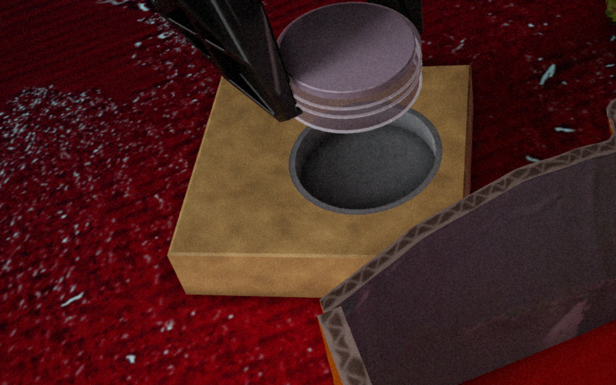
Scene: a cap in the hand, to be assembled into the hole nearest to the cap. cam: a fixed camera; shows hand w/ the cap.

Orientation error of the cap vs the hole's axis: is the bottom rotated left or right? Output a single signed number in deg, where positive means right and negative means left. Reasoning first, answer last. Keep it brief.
Bottom at x=350, y=84
10 mm back along its center line: x=347, y=55
If it were straight, that would be at x=344, y=55
The difference has a component of 2.8 px right
At about 3.88 px/mm, that's 2.8 / 3.88 = 0.7 mm
Its back end leans asin(0.7 / 10) = 4° that way, so its bottom points left
Answer: -4

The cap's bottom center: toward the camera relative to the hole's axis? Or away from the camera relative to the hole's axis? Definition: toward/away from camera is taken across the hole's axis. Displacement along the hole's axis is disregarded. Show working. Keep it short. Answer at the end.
Bottom at x=350, y=84, hole at x=364, y=154
Gap along the axis ≈ 28.4 mm
Pushed straight in, it lands at x=363, y=156
Its miss has a component of 1.7 px toward the camera
Scale that way ≈ 2.49 px/mm
Offset = 1.7 / 2.49 = 0.7 mm
Answer: toward

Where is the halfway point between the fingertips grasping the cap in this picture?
x=351, y=81

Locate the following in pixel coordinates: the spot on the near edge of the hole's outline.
x=374, y=207

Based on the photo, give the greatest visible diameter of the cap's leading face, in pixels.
143 px

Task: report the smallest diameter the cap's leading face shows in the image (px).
97 px

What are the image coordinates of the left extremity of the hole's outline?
x=295, y=167

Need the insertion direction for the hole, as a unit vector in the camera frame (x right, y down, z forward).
[0.17, 0.65, 0.74]

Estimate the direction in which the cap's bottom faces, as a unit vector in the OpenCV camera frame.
[0.10, 0.65, 0.75]
